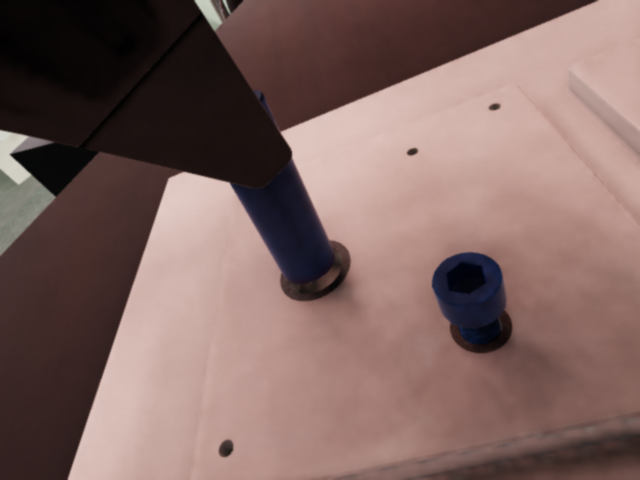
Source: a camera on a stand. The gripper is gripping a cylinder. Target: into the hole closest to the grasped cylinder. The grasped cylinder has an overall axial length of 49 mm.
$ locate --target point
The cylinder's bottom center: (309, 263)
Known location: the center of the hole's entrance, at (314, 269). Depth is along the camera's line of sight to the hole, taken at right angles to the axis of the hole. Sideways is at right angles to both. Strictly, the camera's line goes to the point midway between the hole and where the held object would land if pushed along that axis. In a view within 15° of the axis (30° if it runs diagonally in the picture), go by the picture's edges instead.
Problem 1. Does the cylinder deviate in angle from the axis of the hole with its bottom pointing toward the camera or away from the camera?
toward

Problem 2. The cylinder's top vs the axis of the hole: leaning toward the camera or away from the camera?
away

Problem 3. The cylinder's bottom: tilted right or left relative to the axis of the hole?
left

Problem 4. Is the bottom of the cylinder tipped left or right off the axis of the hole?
left

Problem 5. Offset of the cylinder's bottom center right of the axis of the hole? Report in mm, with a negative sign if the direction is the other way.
0

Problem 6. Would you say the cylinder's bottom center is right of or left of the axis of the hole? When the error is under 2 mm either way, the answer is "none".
none

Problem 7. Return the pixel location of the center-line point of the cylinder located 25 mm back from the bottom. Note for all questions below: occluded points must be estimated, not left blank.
(274, 195)

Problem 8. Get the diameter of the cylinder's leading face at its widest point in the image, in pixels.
56 px

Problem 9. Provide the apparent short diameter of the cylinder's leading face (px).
36 px

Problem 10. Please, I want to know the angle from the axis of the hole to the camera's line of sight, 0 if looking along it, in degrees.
46°

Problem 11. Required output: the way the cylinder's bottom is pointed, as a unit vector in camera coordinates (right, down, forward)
[0.33, 0.71, 0.62]

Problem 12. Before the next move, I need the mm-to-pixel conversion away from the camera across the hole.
2.4

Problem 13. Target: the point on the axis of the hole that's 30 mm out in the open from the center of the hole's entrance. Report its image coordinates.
(265, 194)

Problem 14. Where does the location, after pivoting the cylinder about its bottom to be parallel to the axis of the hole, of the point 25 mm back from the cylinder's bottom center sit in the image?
(268, 201)

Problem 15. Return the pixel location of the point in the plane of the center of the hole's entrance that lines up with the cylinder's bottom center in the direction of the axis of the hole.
(313, 270)
